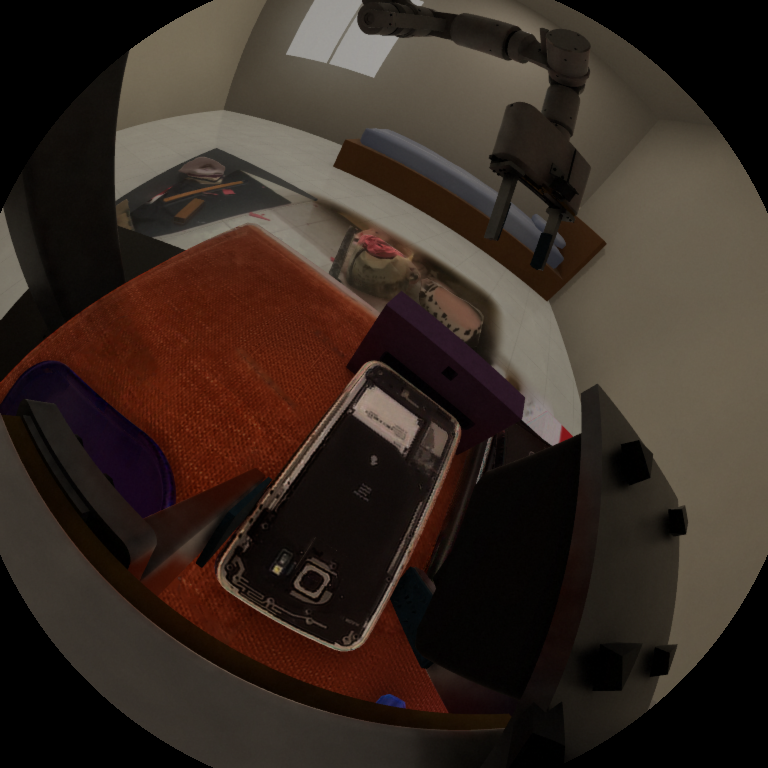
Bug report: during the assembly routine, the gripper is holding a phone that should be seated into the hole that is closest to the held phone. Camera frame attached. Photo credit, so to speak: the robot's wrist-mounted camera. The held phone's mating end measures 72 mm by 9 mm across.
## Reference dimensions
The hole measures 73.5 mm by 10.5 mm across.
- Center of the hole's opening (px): [428, 392]
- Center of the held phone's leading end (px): [417, 393]
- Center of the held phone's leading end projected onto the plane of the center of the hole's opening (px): [421, 386]
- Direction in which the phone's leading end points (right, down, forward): [0.44, -0.64, 0.63]
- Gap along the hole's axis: 6.8 mm

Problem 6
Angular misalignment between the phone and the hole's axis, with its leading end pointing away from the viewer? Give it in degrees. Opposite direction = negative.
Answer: -3
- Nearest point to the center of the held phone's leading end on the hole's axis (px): [424, 399]

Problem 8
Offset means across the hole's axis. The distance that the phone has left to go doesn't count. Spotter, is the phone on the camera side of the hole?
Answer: Yes
